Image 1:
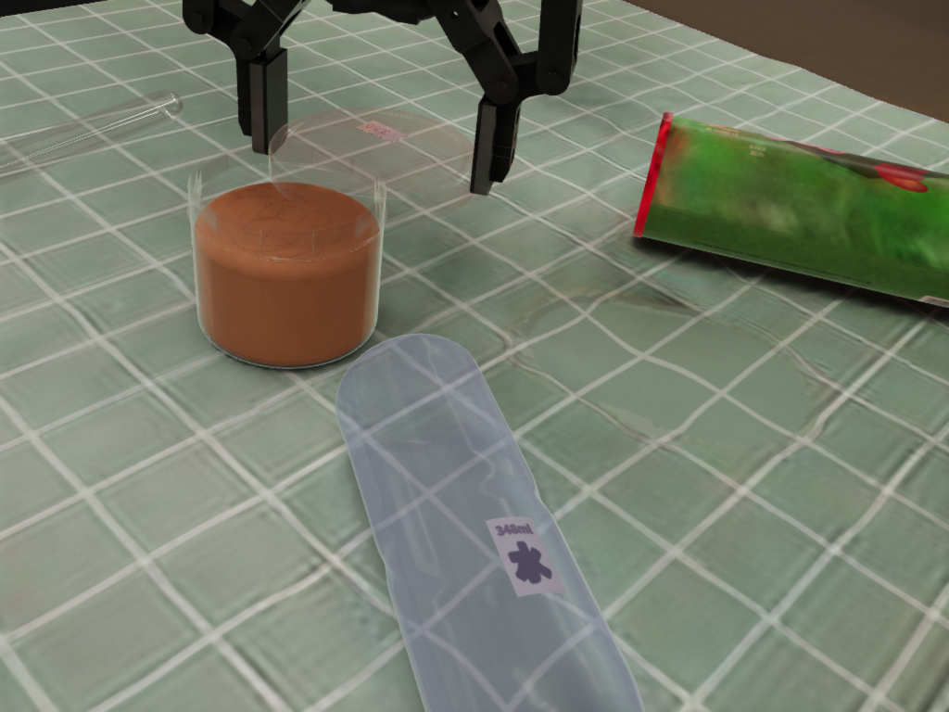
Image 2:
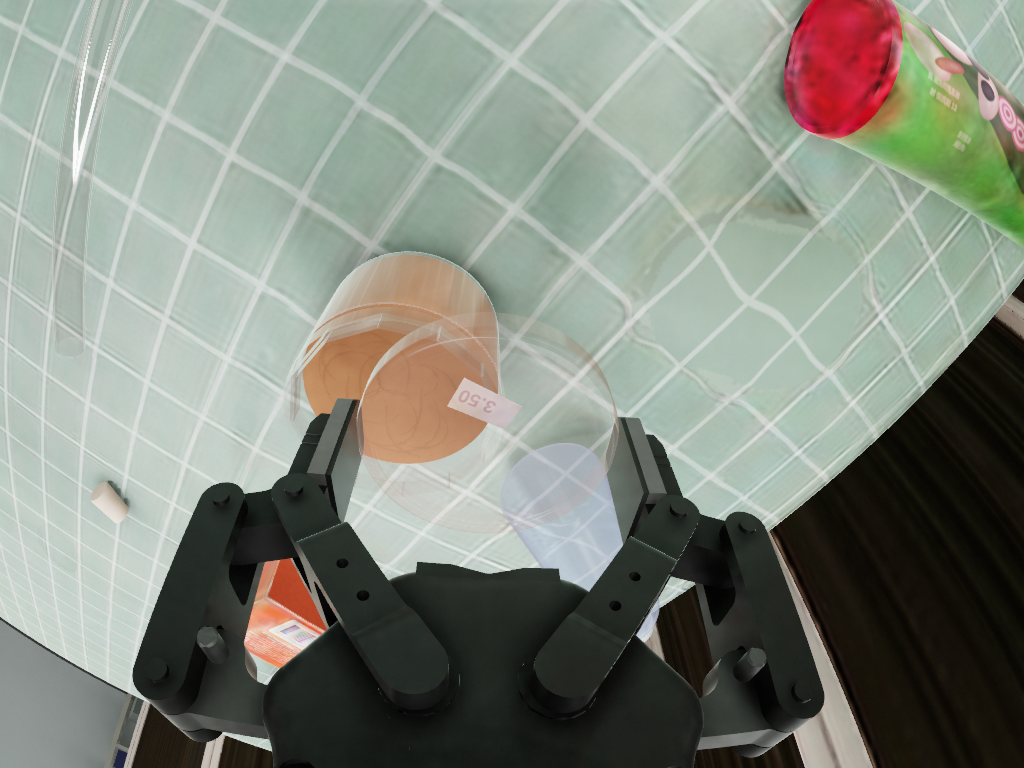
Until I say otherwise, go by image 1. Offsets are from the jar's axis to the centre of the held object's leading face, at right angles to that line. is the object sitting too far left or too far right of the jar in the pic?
too far right
